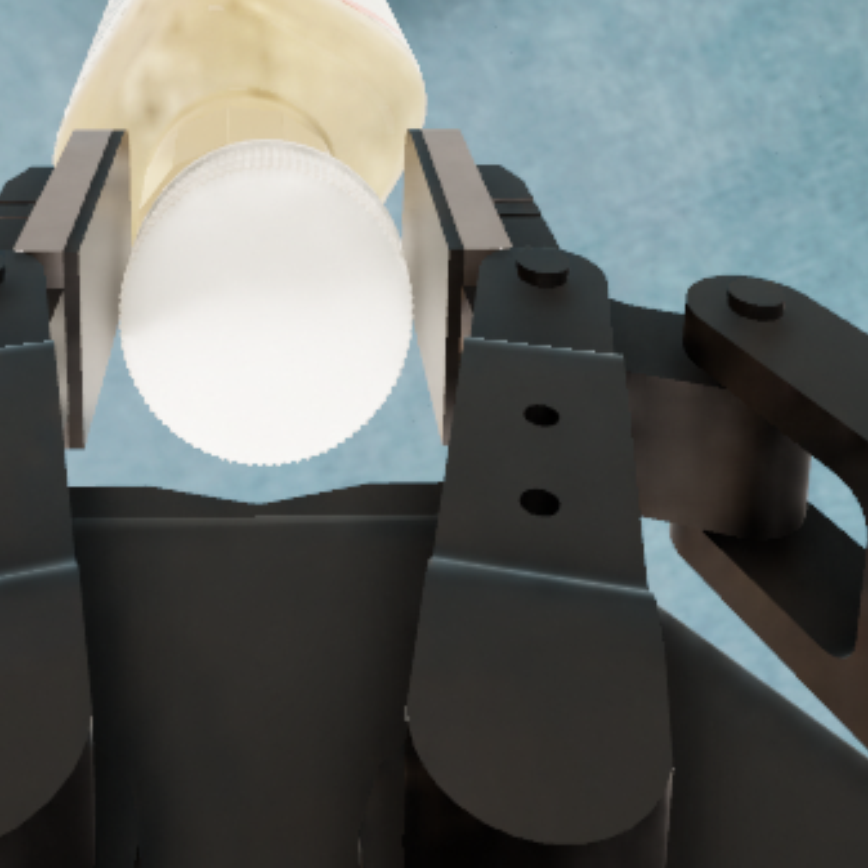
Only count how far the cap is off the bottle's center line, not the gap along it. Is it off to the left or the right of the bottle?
right
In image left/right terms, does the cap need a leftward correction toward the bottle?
Yes
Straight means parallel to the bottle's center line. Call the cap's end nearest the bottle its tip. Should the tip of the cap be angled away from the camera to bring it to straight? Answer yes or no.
no
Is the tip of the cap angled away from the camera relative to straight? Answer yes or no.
yes
